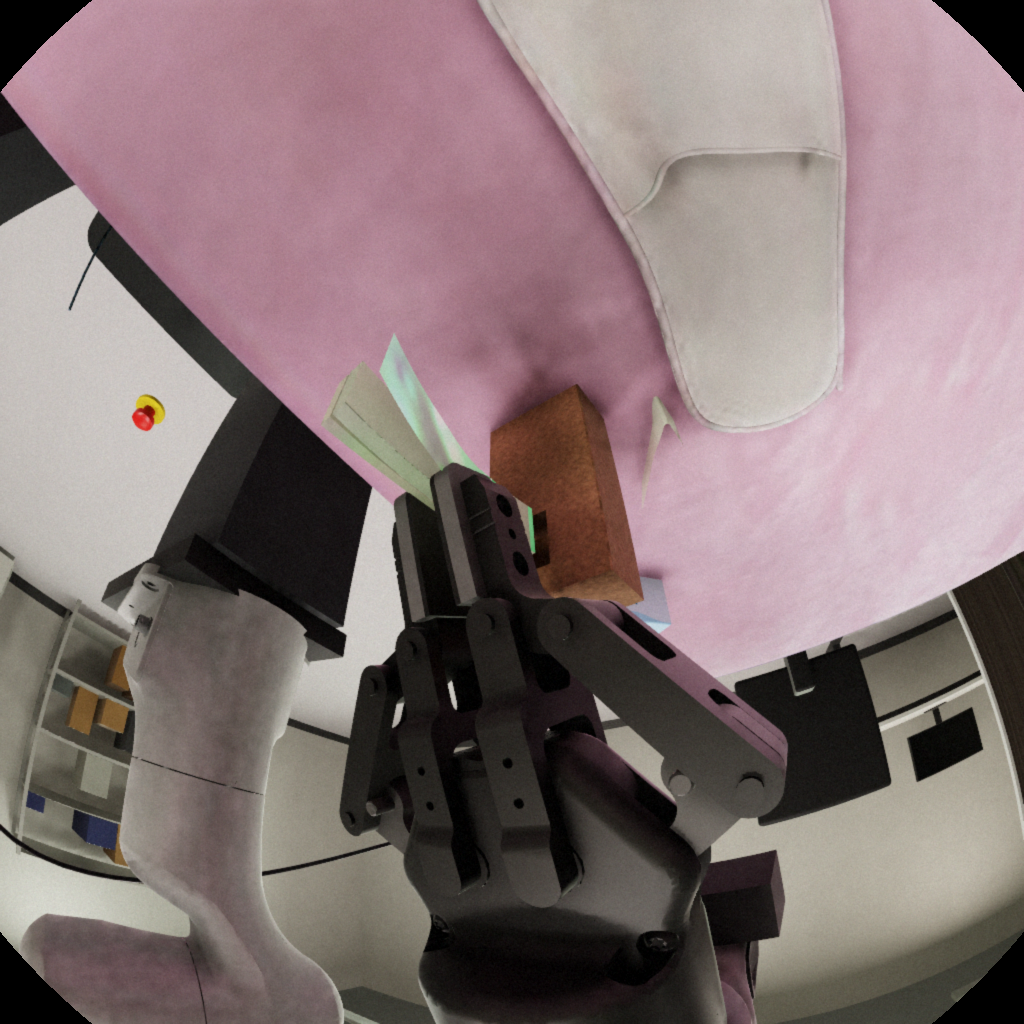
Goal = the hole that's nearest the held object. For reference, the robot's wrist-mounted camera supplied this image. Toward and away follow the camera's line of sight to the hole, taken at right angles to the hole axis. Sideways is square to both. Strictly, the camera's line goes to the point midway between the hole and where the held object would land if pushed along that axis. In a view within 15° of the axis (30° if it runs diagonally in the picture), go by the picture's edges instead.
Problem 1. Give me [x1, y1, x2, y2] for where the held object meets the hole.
[350, 390, 570, 610]
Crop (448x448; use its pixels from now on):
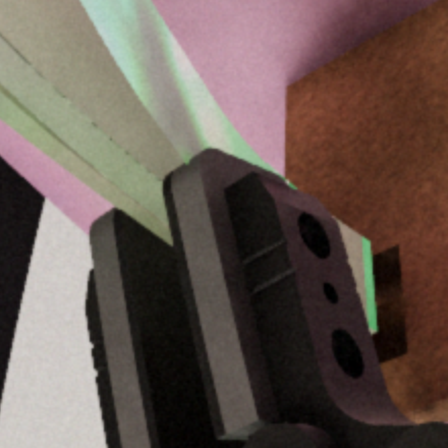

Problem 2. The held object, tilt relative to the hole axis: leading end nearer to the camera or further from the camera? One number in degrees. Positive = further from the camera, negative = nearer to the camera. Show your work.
If it were straight, the held object would be seen about 48° from end-on
It's seen about 49° from end-on
Its tail end leans 49 - 48 = 1° further from the camera, so its leading end points nearer to the camera
Answer: -1

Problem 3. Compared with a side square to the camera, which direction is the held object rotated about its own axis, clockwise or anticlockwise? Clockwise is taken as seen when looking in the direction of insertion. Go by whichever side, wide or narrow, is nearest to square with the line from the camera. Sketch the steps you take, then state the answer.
Across its leading end, its midline runs from (327, 307) to (374, 284)
Square to the camera, that would run from (332, 318) to (368, 273)
So it's rolled about 36° clockwise
Answer: clockwise

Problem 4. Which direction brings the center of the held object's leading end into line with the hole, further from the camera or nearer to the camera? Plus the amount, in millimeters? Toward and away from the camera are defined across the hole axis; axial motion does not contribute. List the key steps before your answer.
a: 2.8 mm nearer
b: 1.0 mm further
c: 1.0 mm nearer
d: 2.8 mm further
Leading end at (350, 296), hole at (369, 310)
Gap along the axis ≈ 2.8 mm
Pushed straight in, it lands at (360, 304)
Its miss has a component of 11.4 px further from the camera
Scale that way ≈ 4.11 px/mm
Offset = 11.4 / 4.11 = 2.8 mm
Answer: a
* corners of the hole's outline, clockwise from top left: (335, 273), (398, 243), (407, 353), (338, 380)
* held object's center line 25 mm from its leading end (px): (251, 216)
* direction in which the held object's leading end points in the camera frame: [0.60, 0.51, 0.62]
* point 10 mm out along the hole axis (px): (333, 281)
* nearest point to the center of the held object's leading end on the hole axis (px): (359, 302)
